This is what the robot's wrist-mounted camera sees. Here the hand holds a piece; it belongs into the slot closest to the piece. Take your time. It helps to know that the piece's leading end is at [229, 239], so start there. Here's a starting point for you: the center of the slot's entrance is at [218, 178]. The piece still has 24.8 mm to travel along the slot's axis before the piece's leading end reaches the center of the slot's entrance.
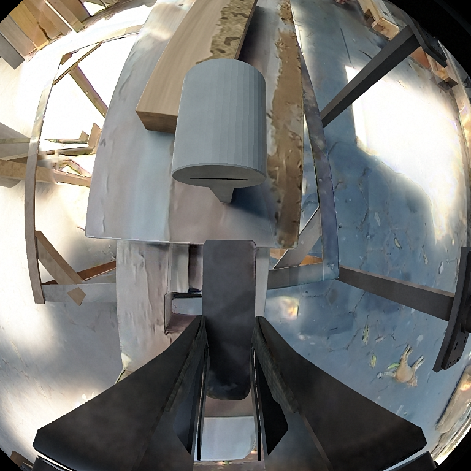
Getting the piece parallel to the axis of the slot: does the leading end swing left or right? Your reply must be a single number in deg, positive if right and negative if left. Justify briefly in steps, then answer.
Leading end at [229, 239]
50 mm back along its center line: [228, 346]
If it were straight, that would be at [226, 346]
The difference has a component of 1.4 px right
At about 2.15 px/mm, that's 1.4 / 2.15 = 0.7 mm
Its rear end leans asin(0.7 / 50) = 1° that way, so its leading end points left
Answer: +1

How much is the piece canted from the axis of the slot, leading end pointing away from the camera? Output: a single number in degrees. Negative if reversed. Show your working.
If it were straight, the piece would be seen about 92° from end-on
It's seen about 92° from end-on
Its rear end leans 92 - 92 = 0°
Answer: 0

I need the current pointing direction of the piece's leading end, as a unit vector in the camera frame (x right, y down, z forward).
[0.02, -1.00, -0.01]

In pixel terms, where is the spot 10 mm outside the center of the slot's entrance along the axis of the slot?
[217, 202]

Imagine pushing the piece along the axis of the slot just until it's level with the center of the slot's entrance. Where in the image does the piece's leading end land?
[232, 181]
